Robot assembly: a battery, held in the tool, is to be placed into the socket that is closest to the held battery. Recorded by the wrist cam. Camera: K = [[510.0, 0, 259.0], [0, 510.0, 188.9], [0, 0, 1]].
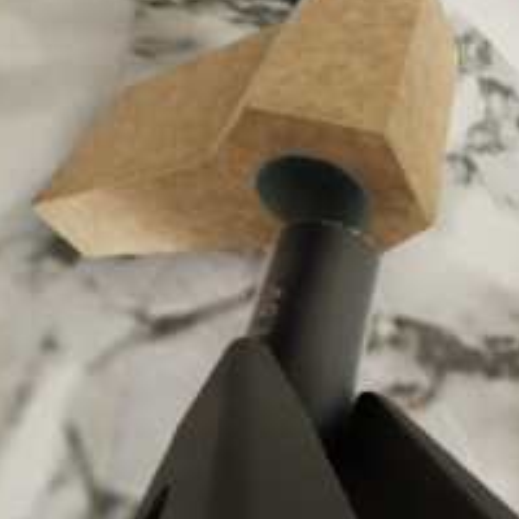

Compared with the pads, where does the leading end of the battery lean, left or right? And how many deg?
0 degrees

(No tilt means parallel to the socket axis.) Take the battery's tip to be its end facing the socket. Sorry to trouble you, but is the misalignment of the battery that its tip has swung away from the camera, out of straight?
No

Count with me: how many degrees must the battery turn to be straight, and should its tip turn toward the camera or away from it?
8 degrees, away from the camera.

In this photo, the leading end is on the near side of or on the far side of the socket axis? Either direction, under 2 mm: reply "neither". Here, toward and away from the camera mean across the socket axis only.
neither
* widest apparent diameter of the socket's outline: 115 px
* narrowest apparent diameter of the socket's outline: 72 px
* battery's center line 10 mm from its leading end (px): [309, 319]
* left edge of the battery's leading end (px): [277, 230]
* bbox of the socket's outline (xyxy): [256, 155, 366, 233]
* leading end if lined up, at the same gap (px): [297, 229]
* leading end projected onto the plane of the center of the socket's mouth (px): [339, 214]
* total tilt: 8 degrees
